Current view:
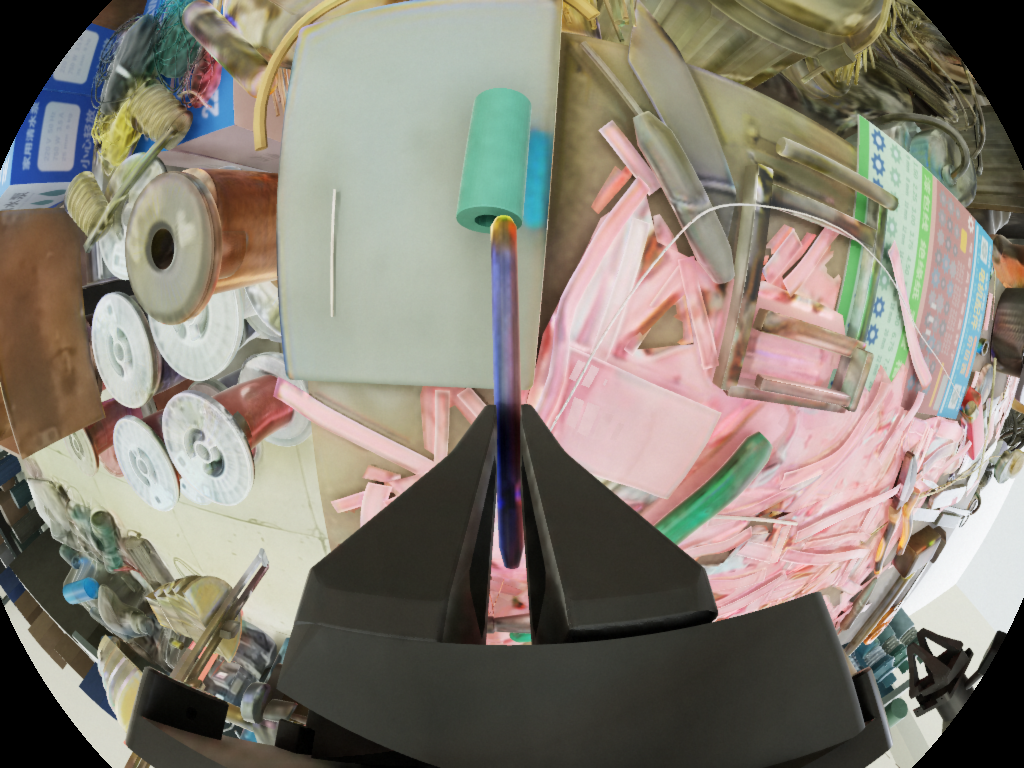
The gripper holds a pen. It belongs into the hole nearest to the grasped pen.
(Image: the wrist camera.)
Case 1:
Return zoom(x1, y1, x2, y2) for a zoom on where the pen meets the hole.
zoom(450, 170, 600, 320)
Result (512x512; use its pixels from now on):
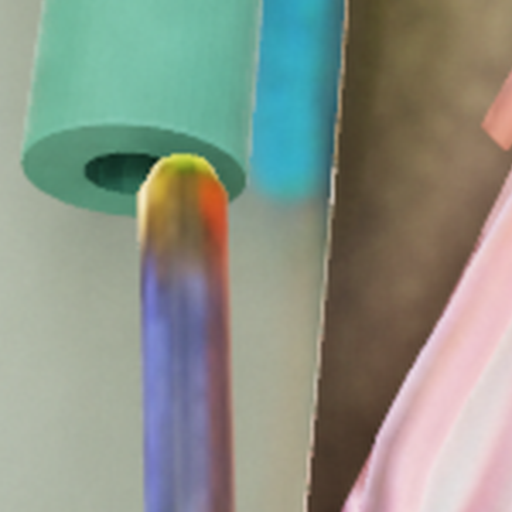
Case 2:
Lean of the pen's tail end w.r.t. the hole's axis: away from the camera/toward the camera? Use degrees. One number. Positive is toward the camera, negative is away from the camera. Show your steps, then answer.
If it were straight, the pen would be seen about 65° from end-on
It's seen about 65° from end-on
Its tail end leans 65 - 65 = 0°
=> 0
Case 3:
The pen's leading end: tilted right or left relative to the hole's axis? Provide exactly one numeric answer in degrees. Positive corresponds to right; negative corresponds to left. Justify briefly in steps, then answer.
Leading end at (181, 166)
30 mm back along its center line: (188, 468)
If it were straight, that would be at (154, 466)
The difference has a component of 33.6 px right
At about 11.07 px/mm, that's 33.6 / 11.07 = 3.0 mm
Its tail end leans asin(3.0 / 30) = 6° that way, so its leading end points left
=> -6
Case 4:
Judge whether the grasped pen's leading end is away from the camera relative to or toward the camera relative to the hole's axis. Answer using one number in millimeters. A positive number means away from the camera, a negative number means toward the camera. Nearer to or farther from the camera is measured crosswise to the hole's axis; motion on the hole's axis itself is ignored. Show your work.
Leading end at (181, 166), hole at (133, 174)
Gap along the axis ≈ 0.9 mm
Pushed straight in, it lands at (182, 157)
Its miss has a component of 20.9 px toward the camera
Scale that way ≈ 4.24 px/mm
Offset = 20.9 / 4.24 = 4.9 mm
=> -4.9
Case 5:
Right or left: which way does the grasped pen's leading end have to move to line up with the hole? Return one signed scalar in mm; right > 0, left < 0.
-4.6
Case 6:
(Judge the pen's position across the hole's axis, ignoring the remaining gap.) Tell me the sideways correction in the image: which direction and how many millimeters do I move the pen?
Left, 4.6 mm
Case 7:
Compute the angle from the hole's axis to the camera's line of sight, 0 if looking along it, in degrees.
65 deg
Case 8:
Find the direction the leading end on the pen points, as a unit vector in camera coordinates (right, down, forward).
[-0.02, -1.00, 0.00]
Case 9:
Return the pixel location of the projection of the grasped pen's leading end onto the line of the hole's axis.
(132, 182)
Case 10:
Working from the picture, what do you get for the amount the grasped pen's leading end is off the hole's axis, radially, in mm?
6.7 mm
